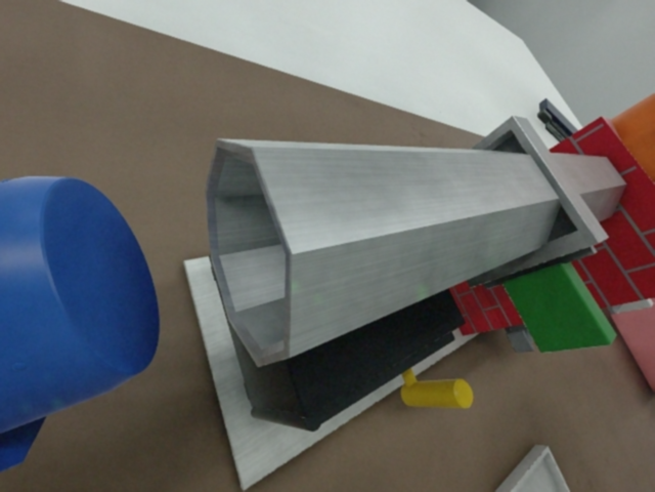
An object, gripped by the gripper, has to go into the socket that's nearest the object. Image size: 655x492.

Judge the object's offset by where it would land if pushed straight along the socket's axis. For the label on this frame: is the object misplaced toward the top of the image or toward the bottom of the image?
Top
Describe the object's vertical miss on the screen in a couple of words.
Too far up
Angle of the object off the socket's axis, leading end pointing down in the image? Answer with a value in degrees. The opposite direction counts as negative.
-6
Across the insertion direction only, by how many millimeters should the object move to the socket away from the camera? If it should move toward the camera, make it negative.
-5 mm
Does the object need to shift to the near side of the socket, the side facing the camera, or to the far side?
near
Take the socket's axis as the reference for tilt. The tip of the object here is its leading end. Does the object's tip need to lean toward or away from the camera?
It needs to lean away from the camera.
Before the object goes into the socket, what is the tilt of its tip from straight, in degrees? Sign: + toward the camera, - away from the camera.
+19°
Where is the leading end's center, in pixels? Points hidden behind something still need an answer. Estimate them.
[117, 275]
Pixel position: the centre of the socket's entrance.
[237, 256]
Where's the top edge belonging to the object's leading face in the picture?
[84, 178]
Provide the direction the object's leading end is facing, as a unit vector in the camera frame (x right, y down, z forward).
[0.92, -0.29, 0.26]
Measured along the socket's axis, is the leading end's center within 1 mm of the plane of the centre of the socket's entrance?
No
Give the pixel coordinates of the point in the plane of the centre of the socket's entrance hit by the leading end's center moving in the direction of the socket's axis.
[231, 254]
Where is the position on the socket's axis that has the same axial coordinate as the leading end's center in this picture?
[117, 278]
